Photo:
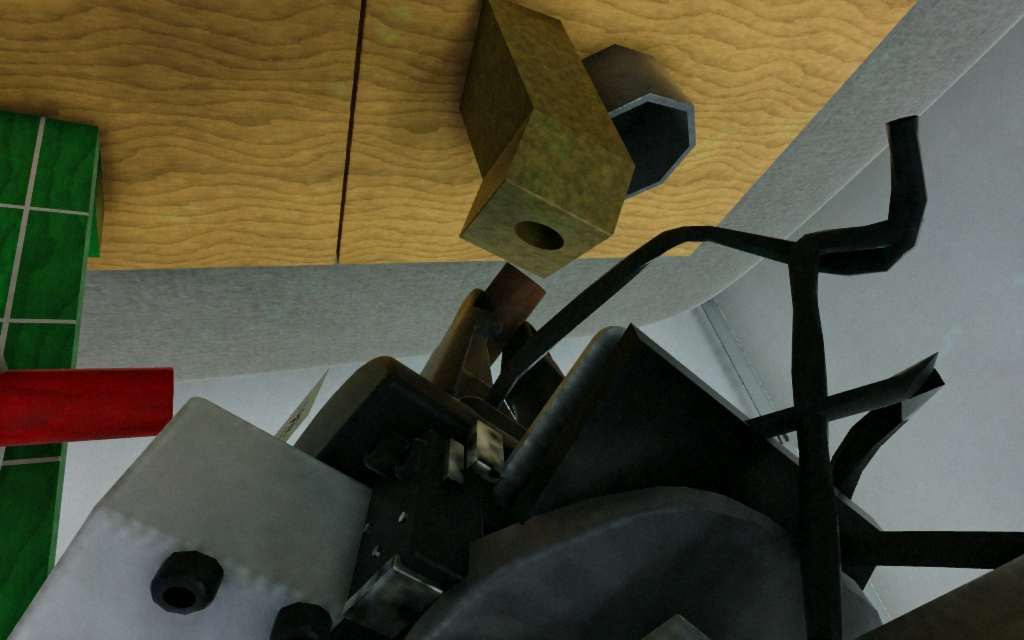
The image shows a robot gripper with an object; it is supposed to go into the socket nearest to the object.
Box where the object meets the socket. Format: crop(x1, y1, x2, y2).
crop(440, 160, 630, 350)
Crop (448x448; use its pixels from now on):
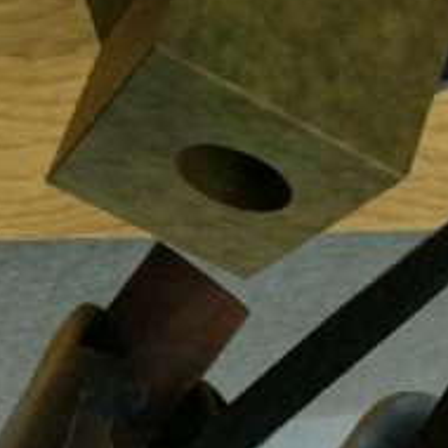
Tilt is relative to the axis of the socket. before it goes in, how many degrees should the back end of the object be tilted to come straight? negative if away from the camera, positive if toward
+20°
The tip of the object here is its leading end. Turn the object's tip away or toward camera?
away
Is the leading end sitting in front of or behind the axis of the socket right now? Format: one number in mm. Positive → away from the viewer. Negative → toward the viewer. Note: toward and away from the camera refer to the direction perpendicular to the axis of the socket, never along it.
-5
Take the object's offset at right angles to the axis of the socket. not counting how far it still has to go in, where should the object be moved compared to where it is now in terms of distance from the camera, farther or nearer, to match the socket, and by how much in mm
farther, 5 mm
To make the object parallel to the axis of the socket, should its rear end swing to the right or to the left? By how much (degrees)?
17° right
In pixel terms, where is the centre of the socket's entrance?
(233, 179)
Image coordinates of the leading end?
(205, 276)
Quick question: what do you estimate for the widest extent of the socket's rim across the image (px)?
123
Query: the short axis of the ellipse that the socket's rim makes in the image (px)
55
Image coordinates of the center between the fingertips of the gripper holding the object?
(110, 393)
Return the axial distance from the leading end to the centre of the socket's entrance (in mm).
17
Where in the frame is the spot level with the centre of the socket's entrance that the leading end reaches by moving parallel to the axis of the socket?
(246, 164)
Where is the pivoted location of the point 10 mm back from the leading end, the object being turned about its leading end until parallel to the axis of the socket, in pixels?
(179, 347)
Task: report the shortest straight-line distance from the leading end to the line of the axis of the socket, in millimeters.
5
